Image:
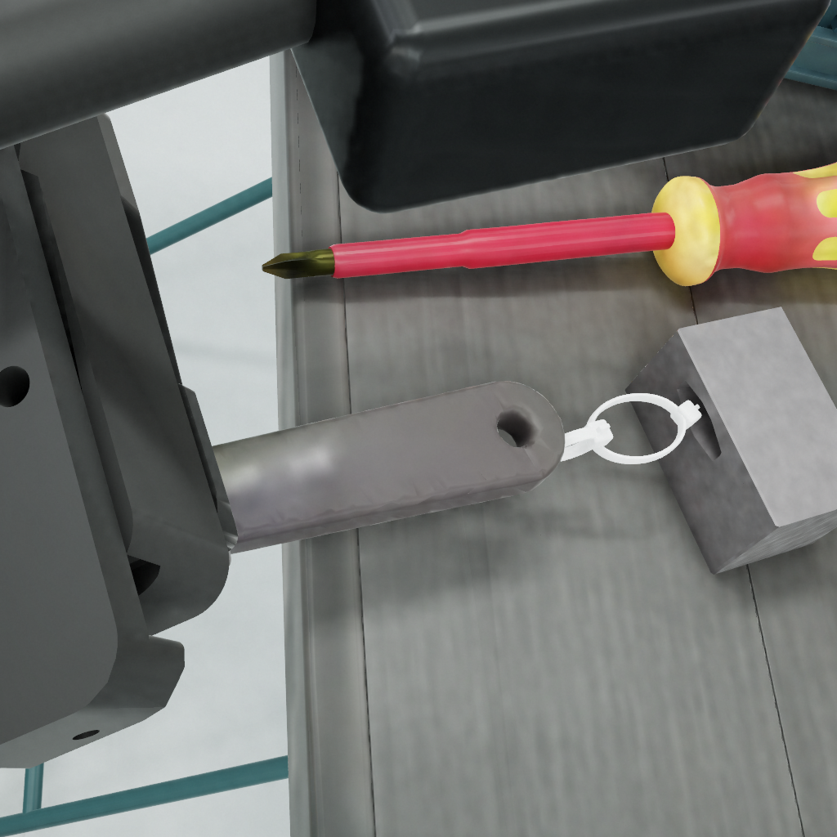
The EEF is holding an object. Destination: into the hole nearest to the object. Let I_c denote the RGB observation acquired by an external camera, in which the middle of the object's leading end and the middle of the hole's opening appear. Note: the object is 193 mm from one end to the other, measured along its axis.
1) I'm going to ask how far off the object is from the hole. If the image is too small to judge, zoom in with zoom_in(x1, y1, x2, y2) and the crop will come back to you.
zoom_in(470, 250, 780, 560)
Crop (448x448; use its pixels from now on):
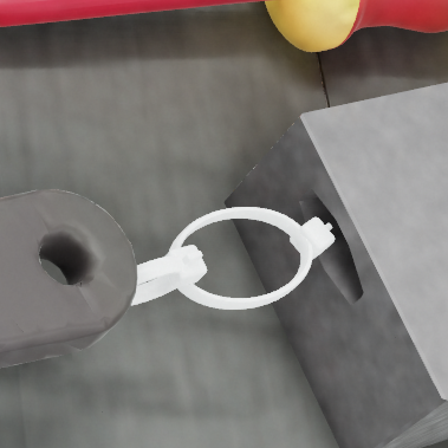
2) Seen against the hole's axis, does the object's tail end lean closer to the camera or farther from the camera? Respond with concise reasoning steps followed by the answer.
If it were straight, the object would be seen about 54° from end-on
It's seen about 51° from end-on
Its tail end leans 54 - 51 = 3° closer to the camera, so its leading end points farther from the camera
=> Closer
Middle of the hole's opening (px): (330, 246)
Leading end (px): (331, 235)
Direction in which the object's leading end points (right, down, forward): [0.88, -0.19, 0.44]
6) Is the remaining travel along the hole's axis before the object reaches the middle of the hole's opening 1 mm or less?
Yes
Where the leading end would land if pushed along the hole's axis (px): (331, 235)
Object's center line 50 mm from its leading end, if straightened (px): (35, 308)
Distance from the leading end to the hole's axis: 1.8 mm
